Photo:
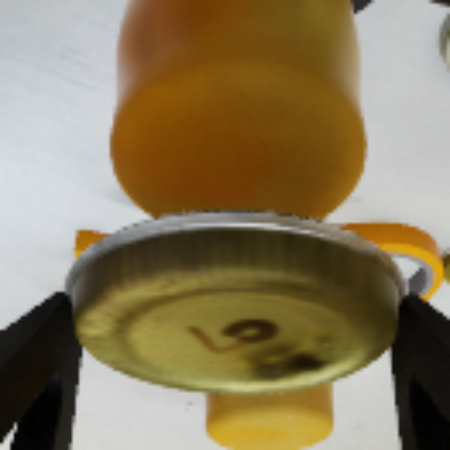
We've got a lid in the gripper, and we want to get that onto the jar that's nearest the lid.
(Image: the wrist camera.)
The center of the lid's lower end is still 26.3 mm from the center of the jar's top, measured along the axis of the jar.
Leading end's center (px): (235, 298)
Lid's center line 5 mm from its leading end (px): (235, 324)
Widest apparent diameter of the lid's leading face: 336 px
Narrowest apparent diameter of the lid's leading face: 154 px
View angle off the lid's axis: 64°
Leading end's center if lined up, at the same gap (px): (238, 291)
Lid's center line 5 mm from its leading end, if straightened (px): (235, 323)
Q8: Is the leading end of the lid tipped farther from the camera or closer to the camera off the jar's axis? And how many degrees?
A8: 4° closer
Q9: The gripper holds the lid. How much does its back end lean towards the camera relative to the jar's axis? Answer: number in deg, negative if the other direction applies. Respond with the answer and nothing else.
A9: -4
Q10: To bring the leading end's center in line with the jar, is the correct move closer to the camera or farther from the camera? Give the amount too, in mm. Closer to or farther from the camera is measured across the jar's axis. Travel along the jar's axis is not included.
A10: 2.2 mm closer
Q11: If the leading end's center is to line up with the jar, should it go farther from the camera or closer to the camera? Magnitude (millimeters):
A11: 2.2 mm closer
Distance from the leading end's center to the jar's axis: 2.3 mm
